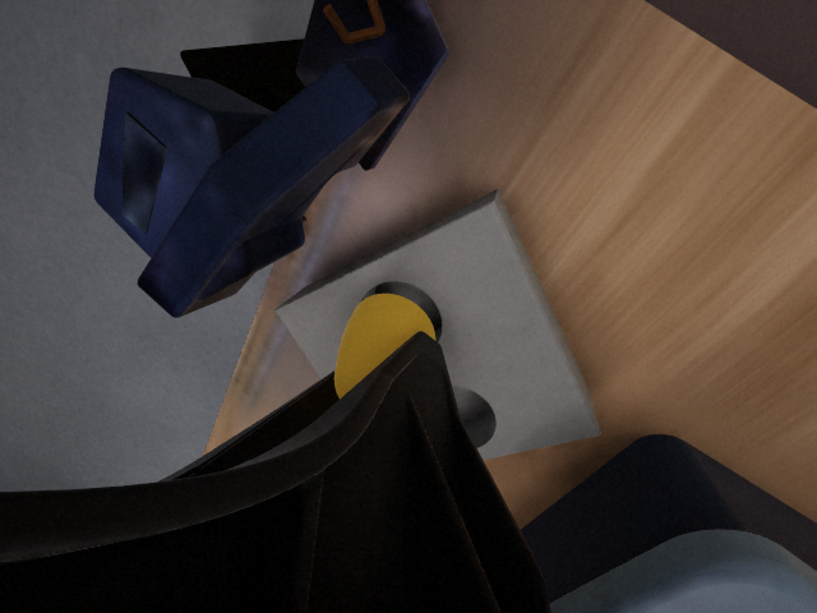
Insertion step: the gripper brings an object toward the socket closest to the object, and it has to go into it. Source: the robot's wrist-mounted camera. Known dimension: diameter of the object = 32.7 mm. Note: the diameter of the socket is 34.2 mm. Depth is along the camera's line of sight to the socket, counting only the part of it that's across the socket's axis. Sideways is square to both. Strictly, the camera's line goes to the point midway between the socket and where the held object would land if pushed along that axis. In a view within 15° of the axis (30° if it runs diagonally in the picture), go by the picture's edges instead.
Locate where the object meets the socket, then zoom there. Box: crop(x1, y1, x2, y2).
crop(320, 230, 490, 400)
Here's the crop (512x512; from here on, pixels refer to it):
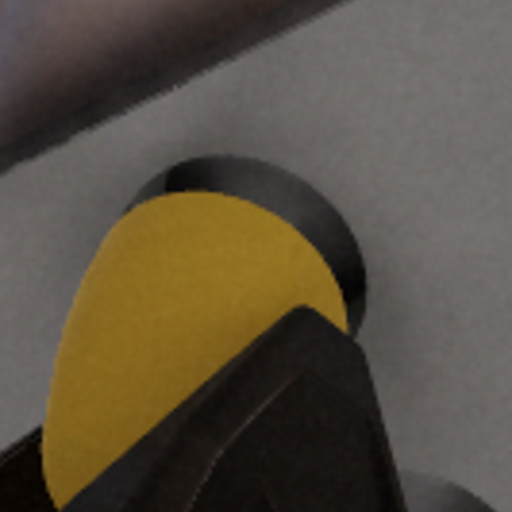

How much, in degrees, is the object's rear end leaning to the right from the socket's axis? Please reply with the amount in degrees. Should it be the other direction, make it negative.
-1

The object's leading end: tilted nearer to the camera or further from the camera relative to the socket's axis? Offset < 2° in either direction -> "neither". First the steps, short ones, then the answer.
Leading end at (218, 309)
20 mm back along its center line: (158, 403)
If it were straight, that would be at (166, 396)
The difference has a component of 10.3 px further from the camera
At about 7.41 px/mm, that's 10.3 / 7.41 = 1.4 mm
Its rear end leans asin(1.4 / 20) = 4° that way, so its leading end points nearer to the camera
Answer: Nearer
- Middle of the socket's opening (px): (236, 279)
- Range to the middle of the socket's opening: 15.1 cm
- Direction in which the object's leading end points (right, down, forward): [0.29, -0.45, 0.84]
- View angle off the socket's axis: 31°
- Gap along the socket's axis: 9.2 mm
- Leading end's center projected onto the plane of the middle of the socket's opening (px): (238, 276)
